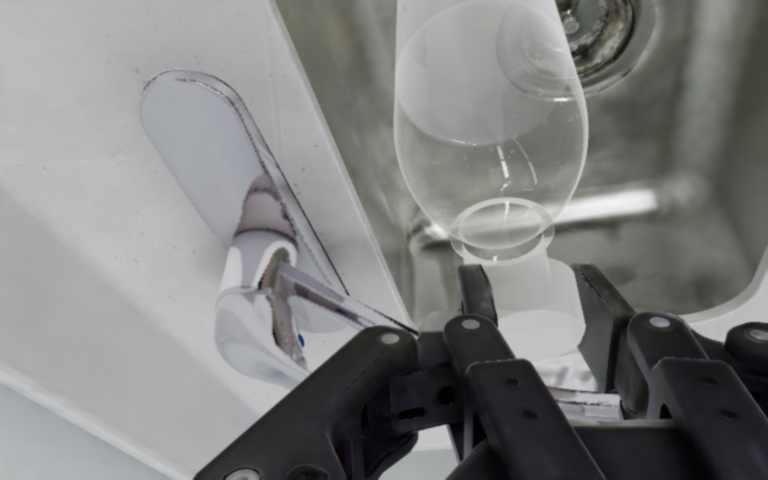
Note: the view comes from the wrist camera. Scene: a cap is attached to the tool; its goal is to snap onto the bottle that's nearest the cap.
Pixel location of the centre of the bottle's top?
[501, 237]

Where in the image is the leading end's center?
[524, 285]

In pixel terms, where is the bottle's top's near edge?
[496, 203]

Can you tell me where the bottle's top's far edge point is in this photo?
[506, 266]

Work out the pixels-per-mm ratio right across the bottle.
3.2

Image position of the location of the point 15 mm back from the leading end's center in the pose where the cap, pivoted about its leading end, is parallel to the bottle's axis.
[531, 329]

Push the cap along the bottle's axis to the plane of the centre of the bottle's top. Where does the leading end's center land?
[516, 234]

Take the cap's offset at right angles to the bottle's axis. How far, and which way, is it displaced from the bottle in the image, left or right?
5 mm right
